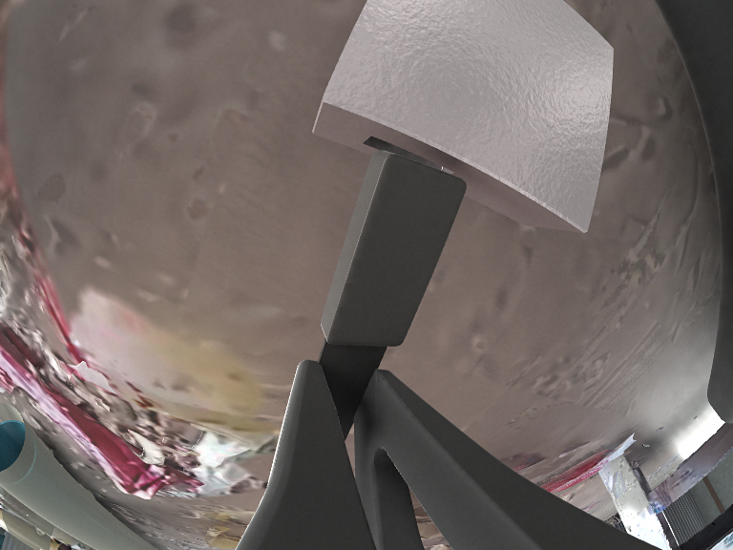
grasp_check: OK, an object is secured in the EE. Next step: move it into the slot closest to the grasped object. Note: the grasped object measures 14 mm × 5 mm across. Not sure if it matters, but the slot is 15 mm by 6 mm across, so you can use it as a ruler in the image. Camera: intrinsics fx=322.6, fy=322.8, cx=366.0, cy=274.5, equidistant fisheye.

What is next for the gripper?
Swing the object's tail end 15 degrees to the near side, pivoting on its leading end. Roll it 11 degrees counterclockwise, as seen from its tail end. Shift the object 3 mm left and 7 mm to the far side. Then slide it straight in.

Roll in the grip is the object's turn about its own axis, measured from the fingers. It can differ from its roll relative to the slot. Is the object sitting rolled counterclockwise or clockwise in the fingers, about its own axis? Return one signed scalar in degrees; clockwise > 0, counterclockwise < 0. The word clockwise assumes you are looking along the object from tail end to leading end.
10

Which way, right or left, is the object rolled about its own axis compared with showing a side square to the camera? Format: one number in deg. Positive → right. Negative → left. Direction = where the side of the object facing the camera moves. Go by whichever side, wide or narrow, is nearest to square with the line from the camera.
31

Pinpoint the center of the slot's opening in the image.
(408, 157)

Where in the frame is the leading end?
(423, 164)

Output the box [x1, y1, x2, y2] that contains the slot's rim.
[362, 135, 455, 175]

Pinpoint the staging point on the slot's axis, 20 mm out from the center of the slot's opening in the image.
(369, 272)

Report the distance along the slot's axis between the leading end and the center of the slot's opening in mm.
2 mm

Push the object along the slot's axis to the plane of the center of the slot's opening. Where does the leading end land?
(428, 150)
